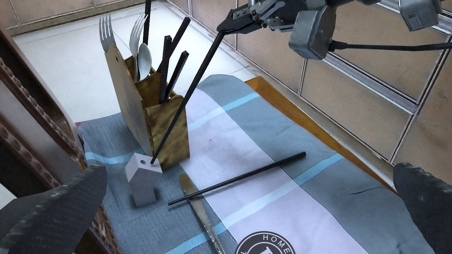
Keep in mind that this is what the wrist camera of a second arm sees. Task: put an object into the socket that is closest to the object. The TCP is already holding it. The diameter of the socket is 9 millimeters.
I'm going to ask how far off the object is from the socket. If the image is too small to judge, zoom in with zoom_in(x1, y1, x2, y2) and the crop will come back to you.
zoom_in(90, 110, 190, 210)
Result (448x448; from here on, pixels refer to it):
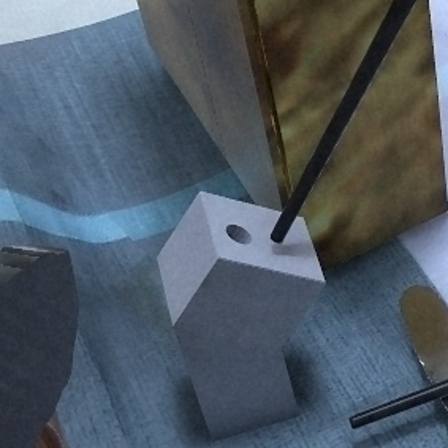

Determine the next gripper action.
Tilt the object's rear end 5° right and 11° towards the camera, pivoting on its leading end. Move the object 11 mm left and 2 mm towards the camera. Then push it straight in.
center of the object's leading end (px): [275, 240]
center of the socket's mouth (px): [238, 234]
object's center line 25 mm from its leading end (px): [310, 174]
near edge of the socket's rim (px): [234, 240]
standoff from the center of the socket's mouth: 4 mm
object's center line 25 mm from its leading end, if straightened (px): [314, 183]
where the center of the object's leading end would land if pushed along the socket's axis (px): [269, 249]
